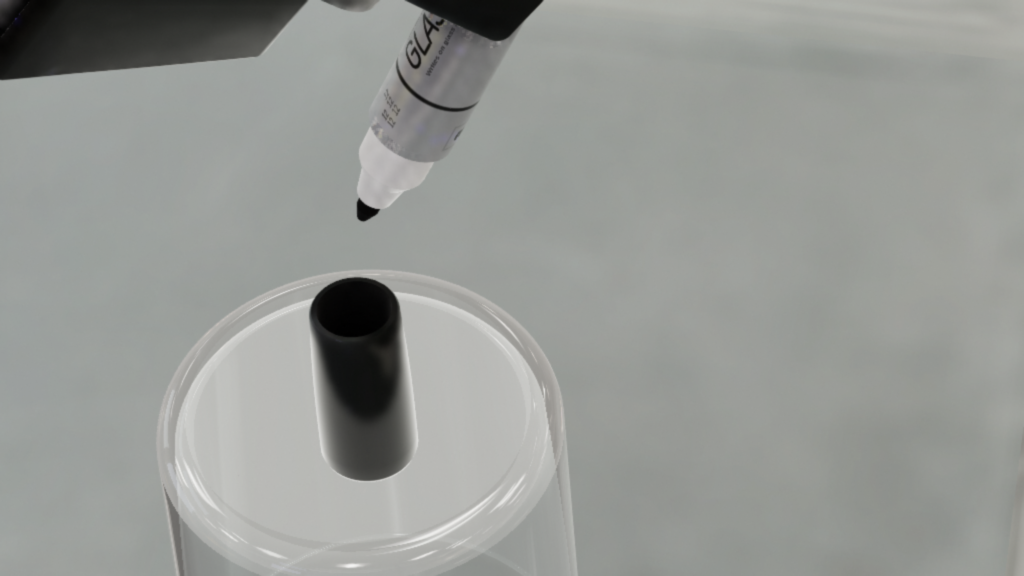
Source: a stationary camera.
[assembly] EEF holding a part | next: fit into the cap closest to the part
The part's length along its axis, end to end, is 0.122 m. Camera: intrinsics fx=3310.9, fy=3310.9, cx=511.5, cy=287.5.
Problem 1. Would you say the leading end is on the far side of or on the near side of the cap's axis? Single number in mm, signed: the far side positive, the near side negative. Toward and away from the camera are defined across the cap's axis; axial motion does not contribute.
8.4
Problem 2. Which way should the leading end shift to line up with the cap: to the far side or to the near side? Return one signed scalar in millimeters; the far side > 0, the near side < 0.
-8.4
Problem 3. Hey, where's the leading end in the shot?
(361, 218)
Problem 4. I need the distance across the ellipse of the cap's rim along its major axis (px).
76 px
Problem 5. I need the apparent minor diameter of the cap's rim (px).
56 px
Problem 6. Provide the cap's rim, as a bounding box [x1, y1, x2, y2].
[316, 281, 392, 337]
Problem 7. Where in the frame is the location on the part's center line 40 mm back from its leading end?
(445, 65)
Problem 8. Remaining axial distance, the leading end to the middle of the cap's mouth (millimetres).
13.9 mm
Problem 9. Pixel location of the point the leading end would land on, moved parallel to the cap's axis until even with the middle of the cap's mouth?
(367, 272)
